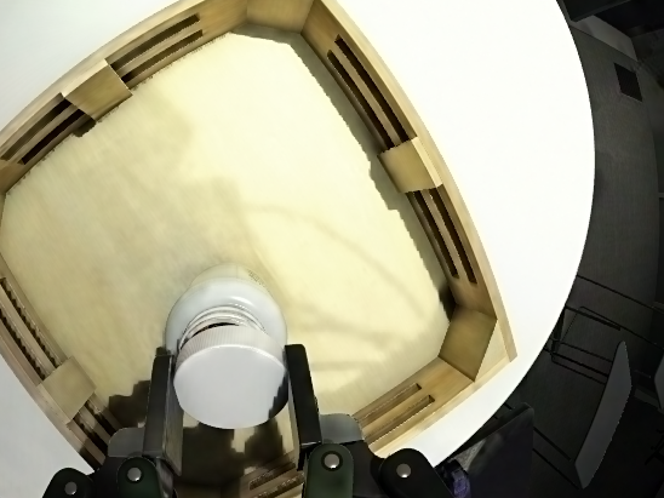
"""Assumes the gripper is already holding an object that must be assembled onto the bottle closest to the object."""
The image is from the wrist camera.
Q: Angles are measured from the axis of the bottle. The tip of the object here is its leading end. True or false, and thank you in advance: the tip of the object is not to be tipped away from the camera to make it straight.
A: False
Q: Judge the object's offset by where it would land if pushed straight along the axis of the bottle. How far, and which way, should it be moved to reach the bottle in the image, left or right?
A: 3.1 mm left
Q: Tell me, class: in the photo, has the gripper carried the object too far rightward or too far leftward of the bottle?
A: It has carried it too far rightward.
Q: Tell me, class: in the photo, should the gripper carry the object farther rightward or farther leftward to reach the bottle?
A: It should carry it farther leftward.
